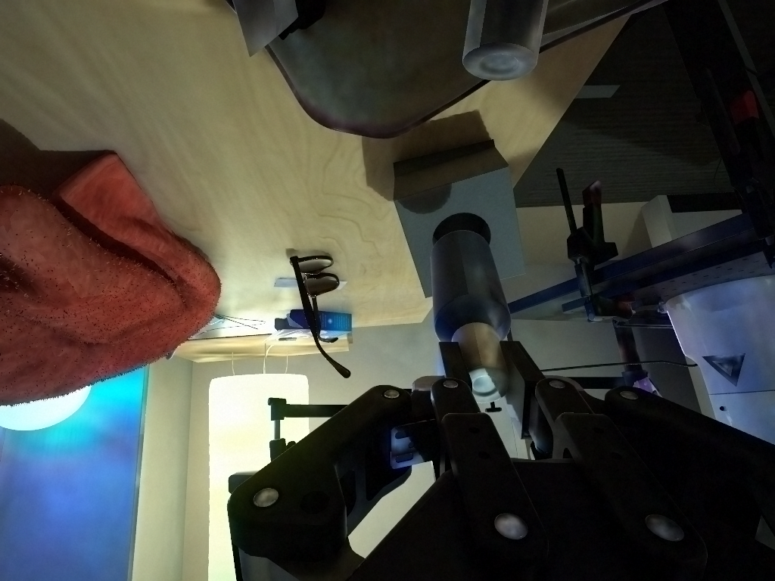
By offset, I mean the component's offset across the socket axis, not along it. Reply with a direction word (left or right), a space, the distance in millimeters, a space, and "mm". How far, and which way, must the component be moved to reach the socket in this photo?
right 3.3 mm
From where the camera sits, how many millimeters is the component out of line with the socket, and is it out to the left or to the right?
3.3 mm, to the left
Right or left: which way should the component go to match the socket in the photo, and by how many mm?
Right, 3.3 mm
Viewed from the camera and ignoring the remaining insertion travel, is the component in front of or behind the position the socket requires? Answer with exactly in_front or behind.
in_front
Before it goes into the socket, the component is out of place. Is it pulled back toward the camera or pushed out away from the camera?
Pulled back
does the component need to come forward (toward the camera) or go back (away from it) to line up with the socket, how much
back, 5.8 mm
